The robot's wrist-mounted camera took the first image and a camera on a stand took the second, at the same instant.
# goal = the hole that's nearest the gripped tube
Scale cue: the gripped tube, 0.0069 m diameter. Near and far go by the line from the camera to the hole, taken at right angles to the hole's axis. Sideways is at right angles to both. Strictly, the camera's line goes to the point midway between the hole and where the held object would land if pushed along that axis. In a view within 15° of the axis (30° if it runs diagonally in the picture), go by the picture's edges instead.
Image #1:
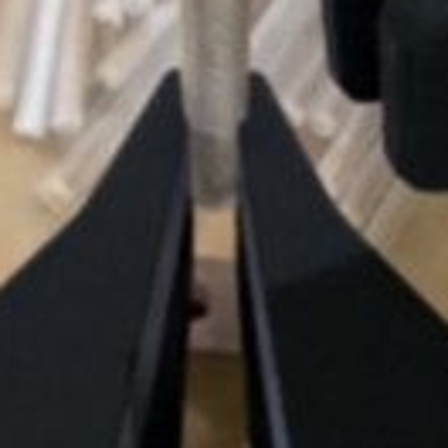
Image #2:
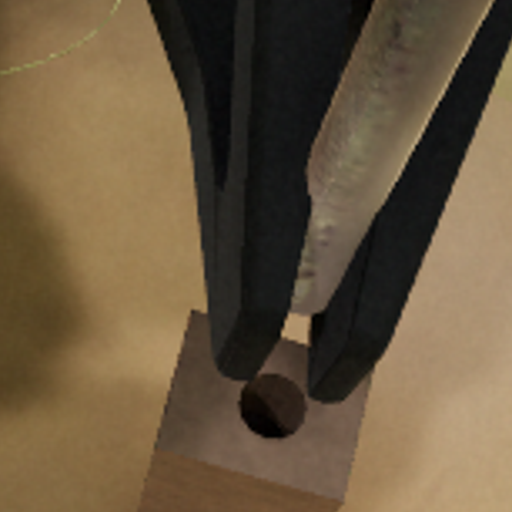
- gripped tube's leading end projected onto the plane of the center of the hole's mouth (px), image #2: (251, 383)

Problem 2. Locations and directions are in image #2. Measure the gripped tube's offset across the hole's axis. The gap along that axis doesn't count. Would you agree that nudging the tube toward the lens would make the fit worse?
No

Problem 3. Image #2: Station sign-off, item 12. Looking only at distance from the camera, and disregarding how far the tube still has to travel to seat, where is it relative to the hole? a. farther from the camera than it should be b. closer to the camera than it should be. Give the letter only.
a

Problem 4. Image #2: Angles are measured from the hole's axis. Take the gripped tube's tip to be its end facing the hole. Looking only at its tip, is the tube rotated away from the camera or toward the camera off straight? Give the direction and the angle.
Toward the camera, 10°

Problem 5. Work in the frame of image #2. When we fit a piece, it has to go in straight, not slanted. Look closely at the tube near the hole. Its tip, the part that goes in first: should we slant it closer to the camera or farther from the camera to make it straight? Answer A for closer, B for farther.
B
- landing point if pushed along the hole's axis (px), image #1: (206, 312)
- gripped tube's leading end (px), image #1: (216, 189)
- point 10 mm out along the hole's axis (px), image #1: (189, 261)
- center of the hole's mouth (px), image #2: (272, 406)
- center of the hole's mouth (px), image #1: (187, 300)
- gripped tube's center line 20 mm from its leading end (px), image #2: (362, 147)
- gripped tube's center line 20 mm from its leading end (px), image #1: (215, 92)
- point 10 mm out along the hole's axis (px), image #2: (288, 377)

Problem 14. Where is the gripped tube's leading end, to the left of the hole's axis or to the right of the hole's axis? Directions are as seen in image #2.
left
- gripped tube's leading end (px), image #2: (296, 284)

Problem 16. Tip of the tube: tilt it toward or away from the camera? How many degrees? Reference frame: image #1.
Toward, 10°

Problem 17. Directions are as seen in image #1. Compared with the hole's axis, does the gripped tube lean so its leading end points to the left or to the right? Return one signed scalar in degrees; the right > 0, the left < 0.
3

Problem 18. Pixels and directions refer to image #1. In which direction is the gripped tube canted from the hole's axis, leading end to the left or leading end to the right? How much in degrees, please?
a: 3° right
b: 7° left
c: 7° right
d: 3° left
a
